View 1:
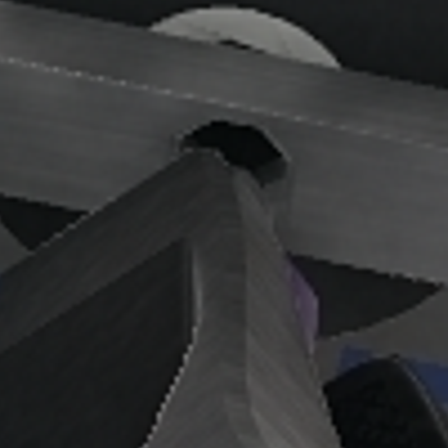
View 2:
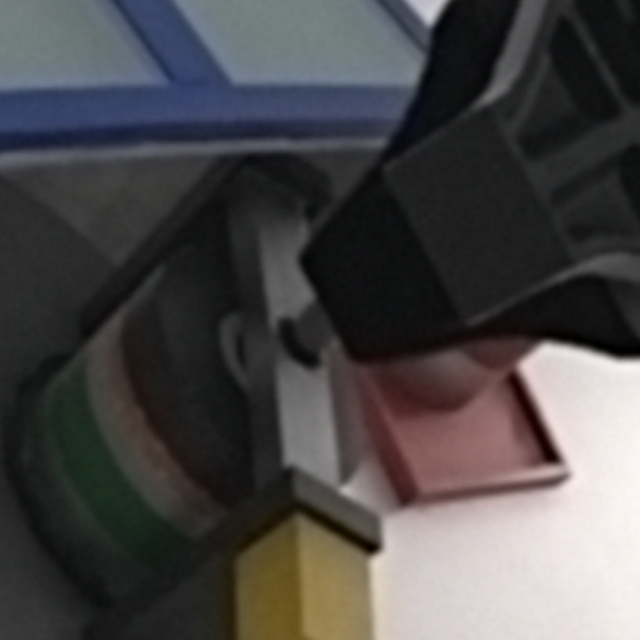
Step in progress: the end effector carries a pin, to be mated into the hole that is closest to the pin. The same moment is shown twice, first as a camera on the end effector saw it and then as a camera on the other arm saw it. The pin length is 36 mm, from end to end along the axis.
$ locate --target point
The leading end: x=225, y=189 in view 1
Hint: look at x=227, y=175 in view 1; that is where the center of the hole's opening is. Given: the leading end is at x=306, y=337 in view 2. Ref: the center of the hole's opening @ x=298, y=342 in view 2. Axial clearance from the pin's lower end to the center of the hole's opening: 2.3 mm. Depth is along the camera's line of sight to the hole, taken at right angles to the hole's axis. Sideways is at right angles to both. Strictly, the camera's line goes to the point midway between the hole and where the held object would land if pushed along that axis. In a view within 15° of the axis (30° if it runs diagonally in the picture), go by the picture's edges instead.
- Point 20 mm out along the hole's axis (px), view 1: x=190, y=324
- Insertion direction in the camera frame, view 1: [0.15, -0.61, 0.78]
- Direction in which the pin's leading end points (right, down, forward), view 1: [0.09, -0.66, 0.75]
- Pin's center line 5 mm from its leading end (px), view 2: x=321, y=324
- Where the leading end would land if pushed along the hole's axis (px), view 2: x=299, y=343
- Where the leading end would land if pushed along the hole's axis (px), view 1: x=229, y=173
